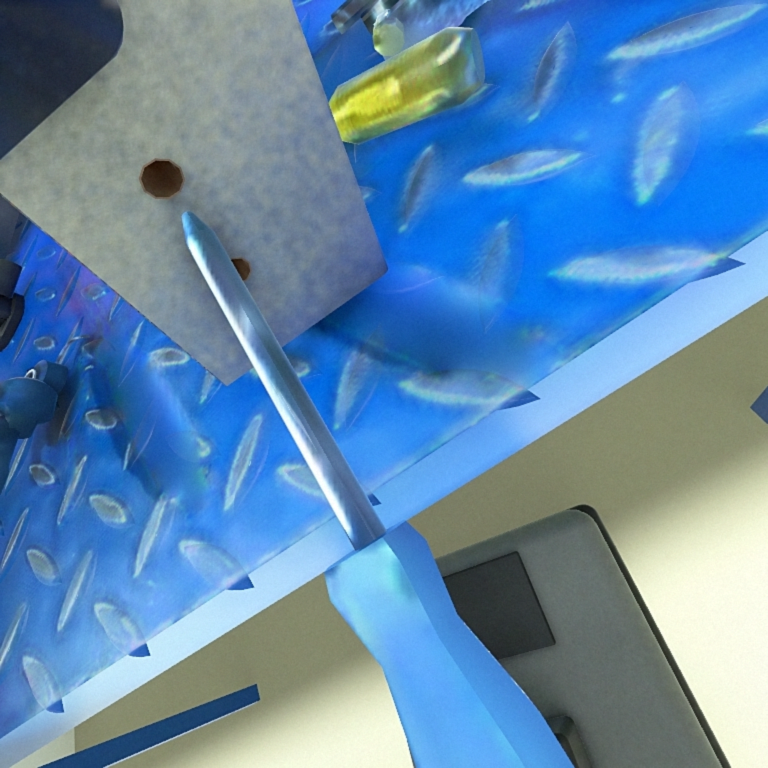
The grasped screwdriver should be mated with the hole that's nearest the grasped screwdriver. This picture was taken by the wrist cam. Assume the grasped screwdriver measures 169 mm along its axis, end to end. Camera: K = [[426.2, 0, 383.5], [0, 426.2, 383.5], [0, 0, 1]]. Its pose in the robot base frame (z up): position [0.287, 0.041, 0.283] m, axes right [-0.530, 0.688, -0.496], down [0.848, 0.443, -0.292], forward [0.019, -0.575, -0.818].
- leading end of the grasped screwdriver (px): (187, 215)
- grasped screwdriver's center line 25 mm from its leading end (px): (244, 314)
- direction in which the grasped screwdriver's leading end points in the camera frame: [-0.52, -0.82, 0.22]
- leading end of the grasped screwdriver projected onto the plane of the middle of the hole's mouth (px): (185, 212)
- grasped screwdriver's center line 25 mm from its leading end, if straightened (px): (229, 278)
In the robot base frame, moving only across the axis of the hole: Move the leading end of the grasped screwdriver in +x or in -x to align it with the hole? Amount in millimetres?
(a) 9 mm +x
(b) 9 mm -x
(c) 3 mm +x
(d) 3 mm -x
d
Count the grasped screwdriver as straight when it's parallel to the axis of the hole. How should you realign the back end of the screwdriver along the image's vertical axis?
Tilt it up
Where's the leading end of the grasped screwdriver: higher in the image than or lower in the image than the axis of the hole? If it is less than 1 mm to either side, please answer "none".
lower
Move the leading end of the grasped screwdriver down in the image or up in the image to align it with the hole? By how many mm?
7 mm up
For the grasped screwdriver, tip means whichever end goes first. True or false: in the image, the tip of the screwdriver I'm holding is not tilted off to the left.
False
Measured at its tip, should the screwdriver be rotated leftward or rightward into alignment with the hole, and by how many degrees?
Rightward, 1.9°
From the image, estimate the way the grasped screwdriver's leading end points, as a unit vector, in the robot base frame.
[-0.42, -0.85, 0.32]
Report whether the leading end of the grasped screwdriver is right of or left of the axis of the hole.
right
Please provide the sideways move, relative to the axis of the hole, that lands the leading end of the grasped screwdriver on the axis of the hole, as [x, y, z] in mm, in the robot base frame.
[-2.5, 0.7, 6.7]
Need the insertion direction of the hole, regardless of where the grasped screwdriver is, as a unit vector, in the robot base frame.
[-0.25, -0.97, 0.00]
